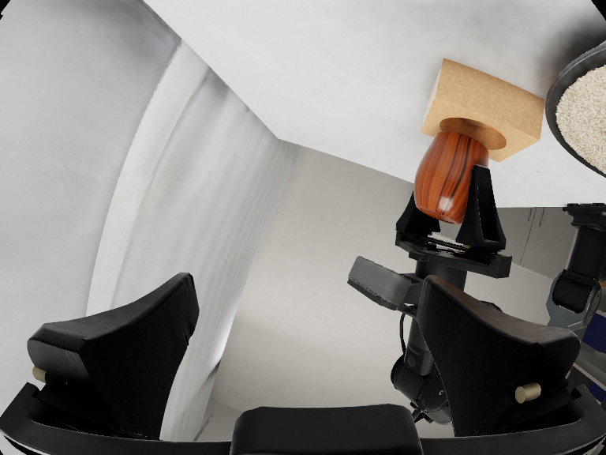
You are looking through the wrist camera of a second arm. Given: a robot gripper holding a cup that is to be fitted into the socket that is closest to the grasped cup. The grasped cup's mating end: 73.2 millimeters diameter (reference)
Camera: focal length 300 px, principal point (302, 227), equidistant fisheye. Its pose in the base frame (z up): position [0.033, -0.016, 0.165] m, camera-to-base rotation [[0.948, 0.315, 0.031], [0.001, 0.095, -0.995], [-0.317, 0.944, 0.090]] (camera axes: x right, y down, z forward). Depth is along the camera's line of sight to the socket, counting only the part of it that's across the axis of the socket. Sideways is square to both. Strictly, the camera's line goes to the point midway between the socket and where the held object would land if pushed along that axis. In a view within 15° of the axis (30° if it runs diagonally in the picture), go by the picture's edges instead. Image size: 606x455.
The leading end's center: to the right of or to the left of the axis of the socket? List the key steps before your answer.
Leading end at (462, 145), socket at (472, 134)
Gap along the axis ≈ 10.7 mm
Pushed straight in, it lands at (464, 136)
Its miss has a component of 7.8 px to the left
Scale that way ≈ 0.92 px/mm
Offset = 7.8 / 0.92 = 8.5 mm
Answer: left
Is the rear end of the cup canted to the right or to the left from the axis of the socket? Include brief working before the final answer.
Leading end at (462, 145)
50 mm back along its center line: (448, 187)
If it were straight, that would be at (450, 189)
The difference has a component of 2.6 px to the left
At about 0.93 px/mm, that's 2.6 / 0.93 = 2.8 mm
Its rear end leans asin(2.8 / 50) = 3° that way, so its leading end points to the right
Answer: left
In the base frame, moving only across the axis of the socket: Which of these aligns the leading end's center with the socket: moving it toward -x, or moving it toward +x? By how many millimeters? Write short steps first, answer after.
Move to the right ≈ 8.5 mm, along [0.89, 0.45, 0.00]
Move further from the camera ≈ -13.8 mm, along [0.45, -0.89, 0.00]
x: 8.5 × 0.89 + -13.8 × 0.45 = 1.4 mm
Answer: +x, 1.4 mm
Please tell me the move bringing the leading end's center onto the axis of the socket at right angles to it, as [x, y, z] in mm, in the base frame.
[1.3, 16.1, 0.0]
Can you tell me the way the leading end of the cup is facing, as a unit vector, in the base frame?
[0.08, -0.03, -1.00]
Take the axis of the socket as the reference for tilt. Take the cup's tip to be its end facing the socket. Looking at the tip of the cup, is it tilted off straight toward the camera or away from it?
Away
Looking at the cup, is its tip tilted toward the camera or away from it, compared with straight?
away
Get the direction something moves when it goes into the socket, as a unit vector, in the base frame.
[0.00, 0.00, -1.00]
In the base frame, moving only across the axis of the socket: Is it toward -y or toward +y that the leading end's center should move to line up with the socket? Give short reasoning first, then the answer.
Move to the right ≈ 8.5 mm, along [0.89, 0.45, 0.00]
Move further from the camera ≈ -13.8 mm, along [0.45, -0.89, 0.00]
y: 8.5 × 0.45 + -13.8 × -0.89 = 16.1 mm
Answer: +y
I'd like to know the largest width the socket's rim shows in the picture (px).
70 px
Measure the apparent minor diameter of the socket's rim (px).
26 px
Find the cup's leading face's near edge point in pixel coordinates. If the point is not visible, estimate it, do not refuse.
(464, 133)
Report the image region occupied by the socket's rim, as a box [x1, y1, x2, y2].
[439, 117, 506, 149]
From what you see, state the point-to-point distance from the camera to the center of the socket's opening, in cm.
33.0 cm
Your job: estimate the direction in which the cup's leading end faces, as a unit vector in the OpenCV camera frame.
[0.39, -0.92, -0.06]
